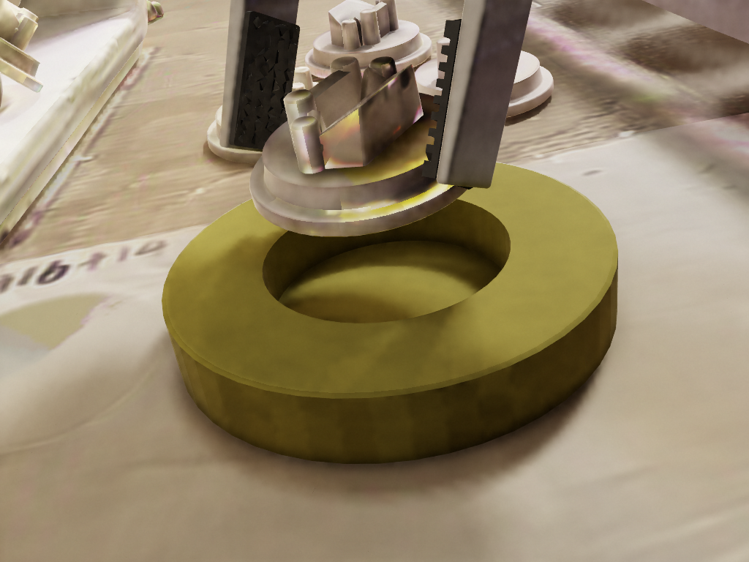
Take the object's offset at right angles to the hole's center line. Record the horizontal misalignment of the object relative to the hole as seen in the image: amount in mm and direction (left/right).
1.8 mm left
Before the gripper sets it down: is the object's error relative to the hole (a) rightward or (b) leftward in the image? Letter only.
b
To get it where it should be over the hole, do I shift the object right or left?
right
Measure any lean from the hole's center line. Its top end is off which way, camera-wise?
Toward the camera.
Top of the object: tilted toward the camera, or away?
Toward
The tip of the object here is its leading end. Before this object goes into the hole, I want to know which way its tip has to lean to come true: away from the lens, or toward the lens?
Toward the lens
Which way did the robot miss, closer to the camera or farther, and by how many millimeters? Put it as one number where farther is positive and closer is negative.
+12.5 mm
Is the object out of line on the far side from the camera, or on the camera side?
On the far side from the camera, 12.5 mm.
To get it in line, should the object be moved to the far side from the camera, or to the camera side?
To the camera side, 12.5 mm.
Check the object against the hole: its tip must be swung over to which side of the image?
Left
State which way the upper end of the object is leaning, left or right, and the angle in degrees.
Left, 3 degrees
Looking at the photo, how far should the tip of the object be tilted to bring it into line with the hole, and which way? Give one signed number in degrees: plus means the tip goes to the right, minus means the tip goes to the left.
-3°
